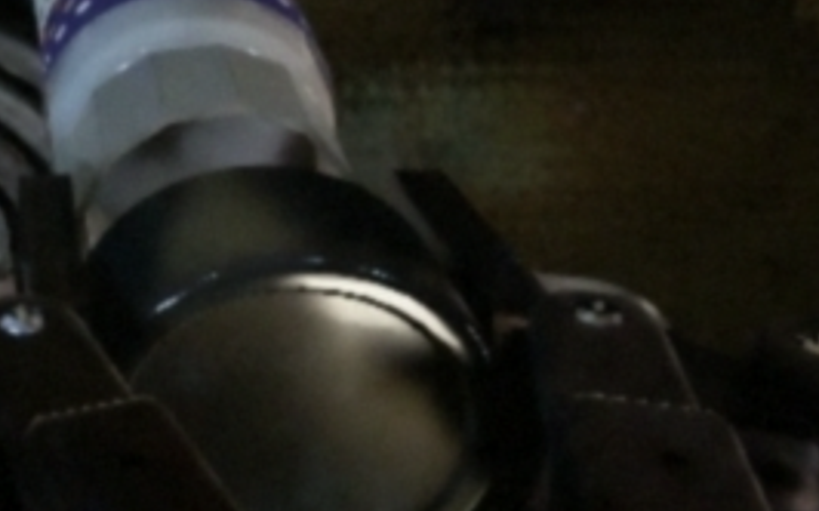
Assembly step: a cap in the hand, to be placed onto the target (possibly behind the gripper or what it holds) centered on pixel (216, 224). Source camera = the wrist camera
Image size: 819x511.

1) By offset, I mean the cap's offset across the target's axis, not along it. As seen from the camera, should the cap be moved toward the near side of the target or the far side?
far

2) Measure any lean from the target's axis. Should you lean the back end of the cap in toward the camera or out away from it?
away

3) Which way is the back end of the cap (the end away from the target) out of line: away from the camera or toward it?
Toward it

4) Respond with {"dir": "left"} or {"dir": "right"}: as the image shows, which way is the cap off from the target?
{"dir": "right"}
